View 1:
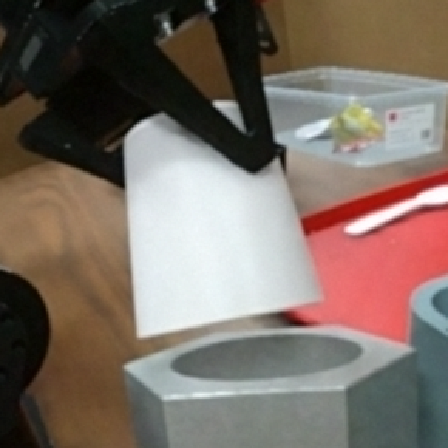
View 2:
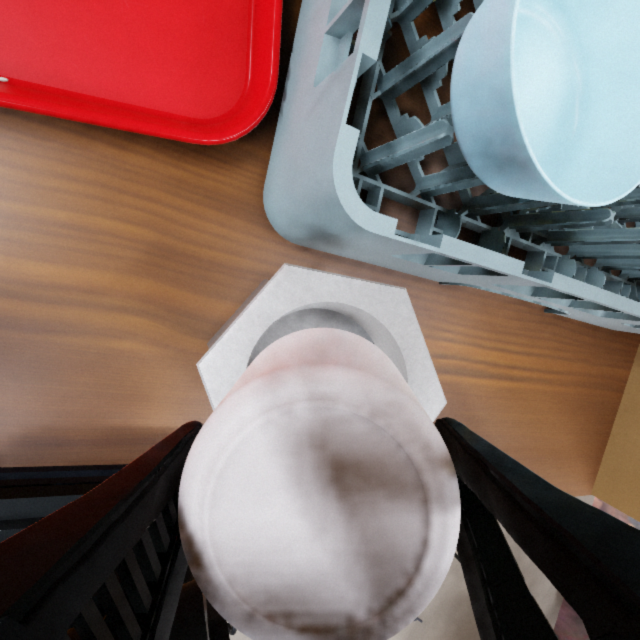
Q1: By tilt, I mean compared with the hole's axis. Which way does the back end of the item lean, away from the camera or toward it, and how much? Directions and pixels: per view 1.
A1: Away from the camera, 9 degrees.

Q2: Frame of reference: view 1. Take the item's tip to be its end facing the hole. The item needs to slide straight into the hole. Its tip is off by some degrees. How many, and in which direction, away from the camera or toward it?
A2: 9 degrees, toward the camera.

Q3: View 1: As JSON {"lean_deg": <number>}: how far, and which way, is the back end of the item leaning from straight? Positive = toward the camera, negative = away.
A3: {"lean_deg": -9}

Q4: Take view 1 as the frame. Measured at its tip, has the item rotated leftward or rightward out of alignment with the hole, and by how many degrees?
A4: Rightward, 6°

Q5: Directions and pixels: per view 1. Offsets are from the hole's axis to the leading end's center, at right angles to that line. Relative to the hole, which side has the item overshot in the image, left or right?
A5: Left

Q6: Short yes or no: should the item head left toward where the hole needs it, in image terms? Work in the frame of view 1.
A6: No
